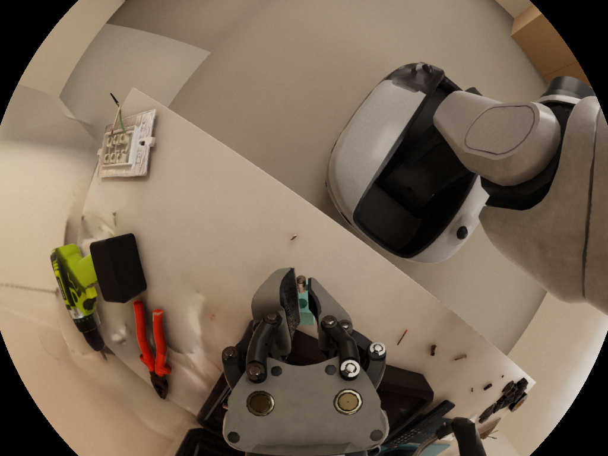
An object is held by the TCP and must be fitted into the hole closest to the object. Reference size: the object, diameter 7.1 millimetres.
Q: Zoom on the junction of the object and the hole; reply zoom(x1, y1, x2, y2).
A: zoom(270, 250, 370, 350)
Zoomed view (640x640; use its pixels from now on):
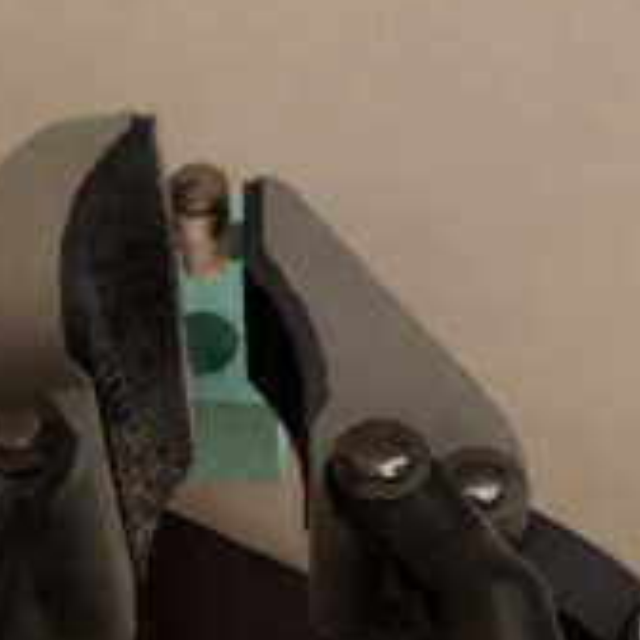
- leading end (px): (205, 266)
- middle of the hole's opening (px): (200, 343)
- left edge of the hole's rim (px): (160, 347)
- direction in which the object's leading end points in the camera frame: [0.05, 0.82, 0.57]
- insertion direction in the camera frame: [0.06, 0.80, 0.59]
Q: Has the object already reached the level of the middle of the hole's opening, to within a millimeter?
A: no
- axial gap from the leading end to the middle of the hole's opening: 21.3 mm
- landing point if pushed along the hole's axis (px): (216, 358)
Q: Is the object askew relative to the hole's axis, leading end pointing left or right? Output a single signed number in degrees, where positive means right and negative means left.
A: -1
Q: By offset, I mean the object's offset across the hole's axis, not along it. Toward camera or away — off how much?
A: 2.9 mm toward the camera.
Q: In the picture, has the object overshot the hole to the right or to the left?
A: It has overshot to the right.
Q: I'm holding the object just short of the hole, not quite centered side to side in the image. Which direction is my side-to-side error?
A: Rightward.
